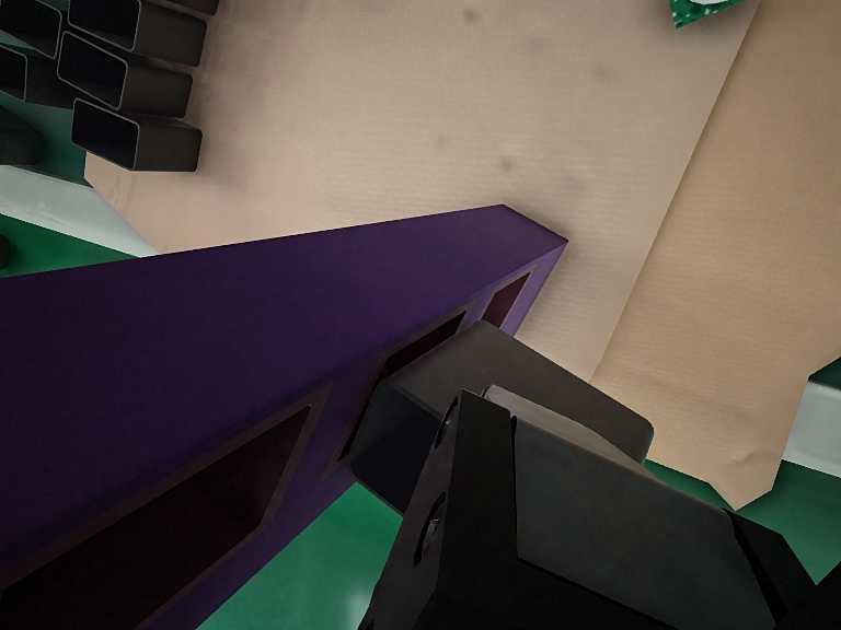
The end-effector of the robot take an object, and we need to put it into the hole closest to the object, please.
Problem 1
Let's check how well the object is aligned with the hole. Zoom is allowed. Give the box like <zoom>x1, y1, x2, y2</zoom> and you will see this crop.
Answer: <zoom>290, 270, 550, 530</zoom>
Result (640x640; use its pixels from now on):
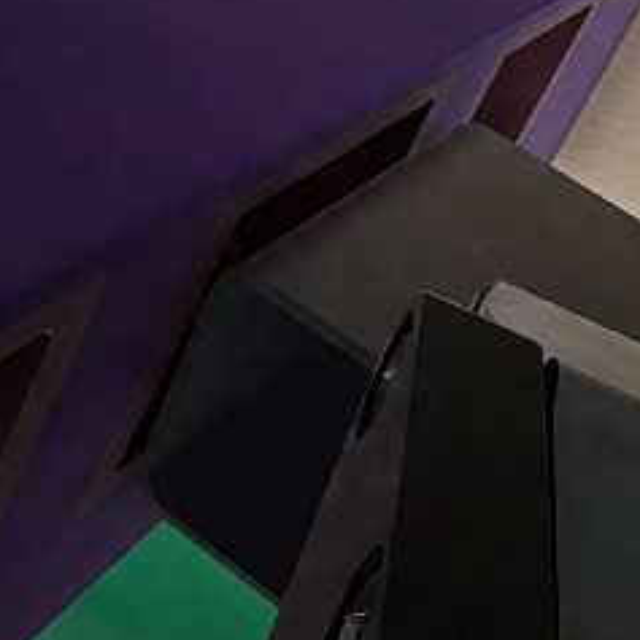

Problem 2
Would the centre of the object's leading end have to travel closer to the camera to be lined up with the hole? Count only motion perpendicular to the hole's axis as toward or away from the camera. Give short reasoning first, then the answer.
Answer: Leading end at (309, 281), hole at (293, 264)
Gap along the axis ≈ 3.4 mm
Pushed straight in, it lands at (282, 263)
Its miss has a component of 10.0 px closer to the camera
Scale that way ≈ 2.01 px/mm
Offset = 10.0 / 2.01 = 5.0 mm
So: No

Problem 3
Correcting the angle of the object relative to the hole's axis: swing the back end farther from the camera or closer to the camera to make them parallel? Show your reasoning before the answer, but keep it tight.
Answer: If it were straight, the object would be seen about 79° from end-on
It's seen about 75° from end-on
Its back end leans 79 - 75 = 4° closer to the camera, so its leading end points farther from the camera
So: Farther

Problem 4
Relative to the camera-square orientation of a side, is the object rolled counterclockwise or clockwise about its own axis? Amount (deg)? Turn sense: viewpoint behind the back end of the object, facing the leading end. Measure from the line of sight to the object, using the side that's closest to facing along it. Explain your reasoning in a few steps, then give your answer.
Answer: Across its leading end, its midline runs from (266, 377) to (356, 177)
Square to the camera, that would run from (235, 390) to (382, 174)
So it's rolled about 34° counterclockwise
So: 34 deg counterclockwise

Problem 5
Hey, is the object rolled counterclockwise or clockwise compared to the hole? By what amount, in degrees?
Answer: 5 deg counterclockwise

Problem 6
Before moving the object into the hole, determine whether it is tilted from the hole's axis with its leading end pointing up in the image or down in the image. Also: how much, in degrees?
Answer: 1 deg up
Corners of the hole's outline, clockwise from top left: (239, 215), (437, 96), (330, 298), (113, 474)
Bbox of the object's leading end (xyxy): [127, 113, 458, 485]
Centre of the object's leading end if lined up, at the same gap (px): (319, 282)
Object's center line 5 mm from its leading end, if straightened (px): (349, 307)
